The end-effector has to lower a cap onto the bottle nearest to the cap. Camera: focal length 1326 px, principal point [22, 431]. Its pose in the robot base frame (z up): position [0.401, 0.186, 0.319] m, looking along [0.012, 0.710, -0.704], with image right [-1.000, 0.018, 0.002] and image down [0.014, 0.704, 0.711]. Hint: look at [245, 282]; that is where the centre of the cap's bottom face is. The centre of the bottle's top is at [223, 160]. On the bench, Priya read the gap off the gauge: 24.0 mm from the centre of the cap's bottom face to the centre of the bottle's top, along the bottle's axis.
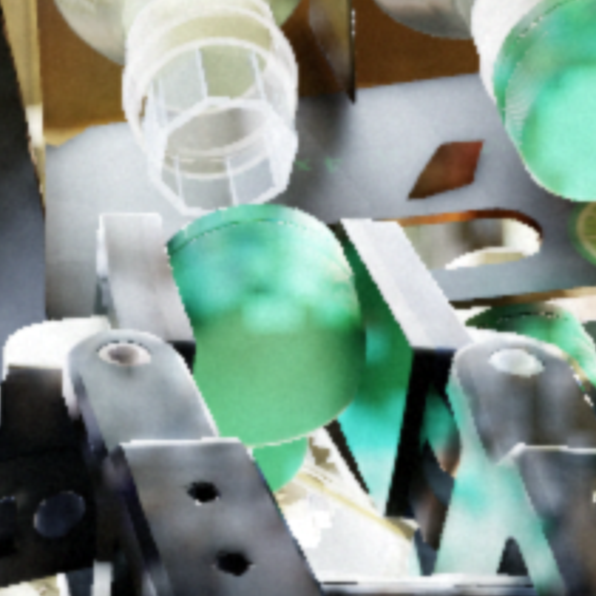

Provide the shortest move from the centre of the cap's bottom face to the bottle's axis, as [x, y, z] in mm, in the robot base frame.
[0.5, -2.3, 0.0]
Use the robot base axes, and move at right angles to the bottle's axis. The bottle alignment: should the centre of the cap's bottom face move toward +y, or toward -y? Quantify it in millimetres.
-y, 2.3 mm
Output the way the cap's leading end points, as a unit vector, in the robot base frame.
[0.00, -0.01, -1.00]
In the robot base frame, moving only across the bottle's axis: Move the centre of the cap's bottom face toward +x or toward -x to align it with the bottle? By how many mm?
+x, 0.5 mm
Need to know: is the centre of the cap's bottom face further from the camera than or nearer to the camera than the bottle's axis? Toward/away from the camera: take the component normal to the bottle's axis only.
further
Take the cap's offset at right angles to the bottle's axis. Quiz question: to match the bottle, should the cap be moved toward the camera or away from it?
Toward it
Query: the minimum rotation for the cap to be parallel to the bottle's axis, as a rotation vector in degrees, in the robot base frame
[1, 0, 0]
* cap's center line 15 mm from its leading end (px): [260, 363]
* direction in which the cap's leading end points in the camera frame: [0.00, -0.72, 0.69]
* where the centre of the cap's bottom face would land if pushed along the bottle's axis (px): [225, 174]
